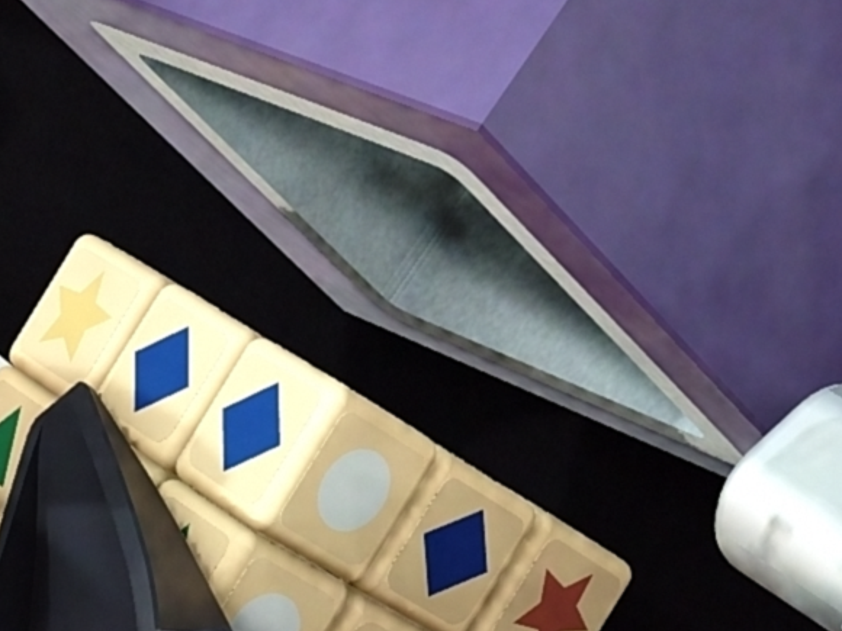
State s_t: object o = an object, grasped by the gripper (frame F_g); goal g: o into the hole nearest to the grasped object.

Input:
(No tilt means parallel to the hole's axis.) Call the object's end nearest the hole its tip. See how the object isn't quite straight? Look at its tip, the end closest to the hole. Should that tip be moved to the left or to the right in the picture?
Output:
Right
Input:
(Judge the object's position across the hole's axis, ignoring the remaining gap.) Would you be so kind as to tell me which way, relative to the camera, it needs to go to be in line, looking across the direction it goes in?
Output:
Toward the camera
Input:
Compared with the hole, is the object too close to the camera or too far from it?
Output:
Too far
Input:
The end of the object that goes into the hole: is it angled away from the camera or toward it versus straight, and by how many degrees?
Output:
Toward the camera, 9°
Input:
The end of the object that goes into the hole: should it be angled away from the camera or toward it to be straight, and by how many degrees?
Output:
Away from the camera, 9°
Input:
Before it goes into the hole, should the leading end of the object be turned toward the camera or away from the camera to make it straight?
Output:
away
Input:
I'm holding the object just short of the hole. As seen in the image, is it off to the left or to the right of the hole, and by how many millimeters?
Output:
To the right, 4.3 mm
